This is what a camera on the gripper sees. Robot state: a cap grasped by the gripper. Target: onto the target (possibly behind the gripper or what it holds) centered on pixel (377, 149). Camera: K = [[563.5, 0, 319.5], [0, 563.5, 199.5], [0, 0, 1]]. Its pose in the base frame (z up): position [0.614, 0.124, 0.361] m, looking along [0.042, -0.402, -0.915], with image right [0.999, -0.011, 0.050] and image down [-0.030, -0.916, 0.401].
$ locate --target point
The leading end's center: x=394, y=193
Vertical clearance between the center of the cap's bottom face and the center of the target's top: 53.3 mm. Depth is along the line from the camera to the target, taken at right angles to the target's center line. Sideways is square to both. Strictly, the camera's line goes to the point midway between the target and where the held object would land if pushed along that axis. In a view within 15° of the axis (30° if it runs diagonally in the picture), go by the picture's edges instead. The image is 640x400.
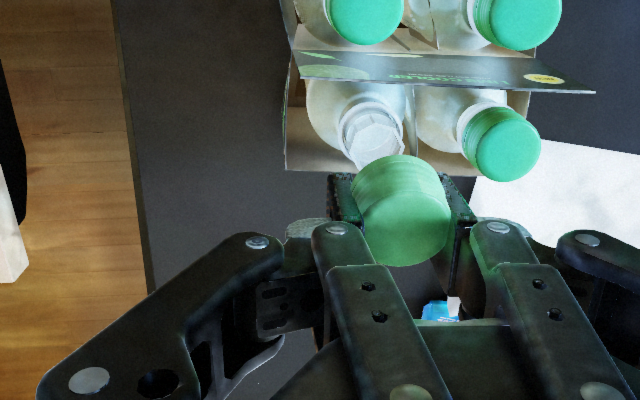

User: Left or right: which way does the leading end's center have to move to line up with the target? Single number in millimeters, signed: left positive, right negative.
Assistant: -1
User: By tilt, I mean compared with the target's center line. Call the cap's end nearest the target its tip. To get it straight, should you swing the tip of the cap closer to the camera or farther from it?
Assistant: farther
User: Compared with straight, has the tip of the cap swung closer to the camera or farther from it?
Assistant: closer
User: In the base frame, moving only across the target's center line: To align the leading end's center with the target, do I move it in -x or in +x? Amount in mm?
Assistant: +x, 3 mm
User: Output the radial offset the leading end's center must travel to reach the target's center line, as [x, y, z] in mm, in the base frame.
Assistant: [2.8, -4.9, 0.0]
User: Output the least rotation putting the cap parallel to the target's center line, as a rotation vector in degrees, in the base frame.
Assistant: [-12, 0, 0]
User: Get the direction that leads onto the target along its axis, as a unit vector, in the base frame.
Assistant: [0.00, 0.00, -1.00]
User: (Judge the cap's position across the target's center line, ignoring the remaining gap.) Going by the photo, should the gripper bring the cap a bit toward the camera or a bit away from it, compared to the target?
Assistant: A bit away from the camera, 6 mm.
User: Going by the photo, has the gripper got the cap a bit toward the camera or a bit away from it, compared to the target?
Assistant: A bit toward the camera, 6 mm.
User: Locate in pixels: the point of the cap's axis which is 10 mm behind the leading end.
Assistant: x=400, y=215
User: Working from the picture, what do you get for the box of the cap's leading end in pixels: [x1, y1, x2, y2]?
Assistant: [349, 154, 440, 229]
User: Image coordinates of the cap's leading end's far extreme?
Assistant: x=409, y=226
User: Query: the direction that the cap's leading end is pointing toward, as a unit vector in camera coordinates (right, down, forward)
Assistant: [-0.04, -0.58, 0.82]
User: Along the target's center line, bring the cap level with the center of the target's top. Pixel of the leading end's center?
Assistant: x=369, y=137
